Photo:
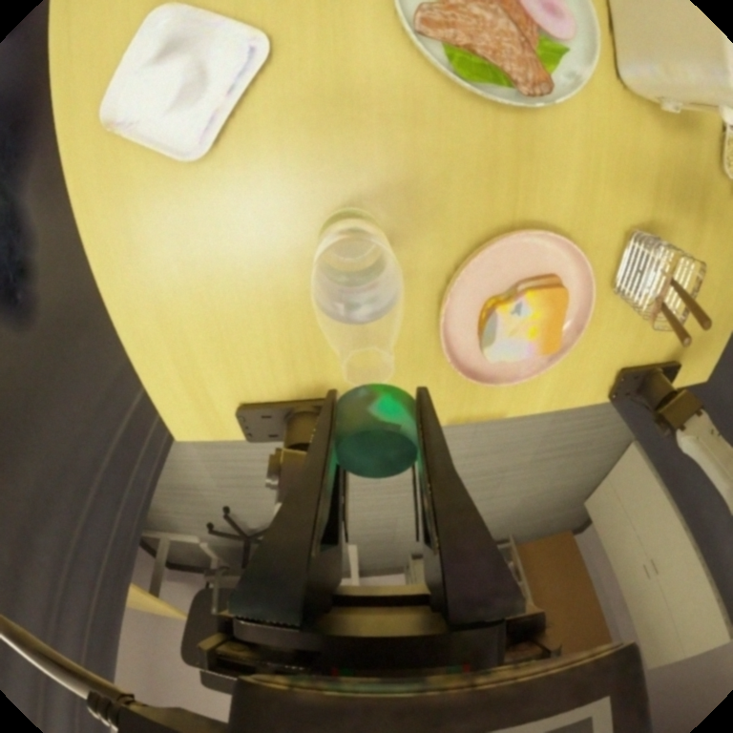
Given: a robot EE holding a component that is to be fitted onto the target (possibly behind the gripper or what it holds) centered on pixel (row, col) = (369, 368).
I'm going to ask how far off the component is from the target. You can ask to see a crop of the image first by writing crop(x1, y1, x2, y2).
crop(270, 280, 500, 510)
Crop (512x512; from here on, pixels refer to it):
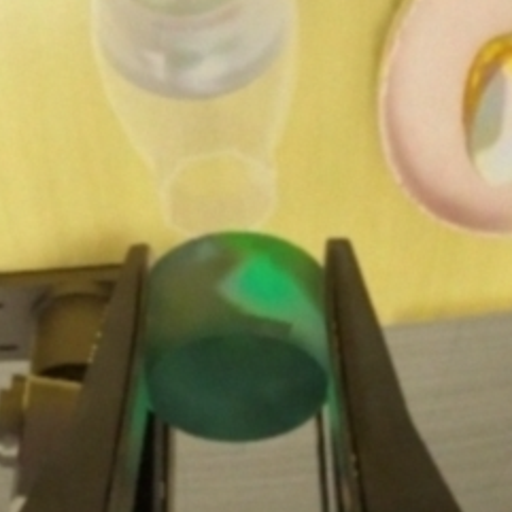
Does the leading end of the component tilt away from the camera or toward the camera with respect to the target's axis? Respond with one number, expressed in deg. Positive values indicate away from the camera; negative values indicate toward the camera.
+1
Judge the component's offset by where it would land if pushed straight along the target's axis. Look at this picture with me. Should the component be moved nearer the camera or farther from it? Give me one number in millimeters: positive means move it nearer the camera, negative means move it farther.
-3.5 mm
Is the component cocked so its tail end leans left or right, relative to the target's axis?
Left
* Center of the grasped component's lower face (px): [236, 303]
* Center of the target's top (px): [218, 198]
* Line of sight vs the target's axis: 39 degrees
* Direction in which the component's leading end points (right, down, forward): [0.01, -0.61, 0.79]
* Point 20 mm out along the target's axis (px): [227, 267]
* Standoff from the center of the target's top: 32.5 mm
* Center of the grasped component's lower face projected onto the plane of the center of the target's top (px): [219, 184]
